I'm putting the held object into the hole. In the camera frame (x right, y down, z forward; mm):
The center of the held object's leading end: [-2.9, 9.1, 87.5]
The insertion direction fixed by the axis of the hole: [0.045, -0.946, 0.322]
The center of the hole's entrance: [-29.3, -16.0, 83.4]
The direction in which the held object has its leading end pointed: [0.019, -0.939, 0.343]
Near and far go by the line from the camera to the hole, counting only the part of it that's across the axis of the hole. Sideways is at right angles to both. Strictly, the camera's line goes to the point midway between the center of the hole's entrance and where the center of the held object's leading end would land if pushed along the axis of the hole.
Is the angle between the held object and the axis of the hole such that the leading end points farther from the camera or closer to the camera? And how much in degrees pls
2° farther

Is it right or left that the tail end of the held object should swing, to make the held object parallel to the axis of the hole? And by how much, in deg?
1° left

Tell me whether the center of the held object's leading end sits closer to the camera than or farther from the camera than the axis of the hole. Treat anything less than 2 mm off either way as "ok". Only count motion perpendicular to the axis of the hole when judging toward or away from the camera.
Farther

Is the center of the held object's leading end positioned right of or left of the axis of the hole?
Right
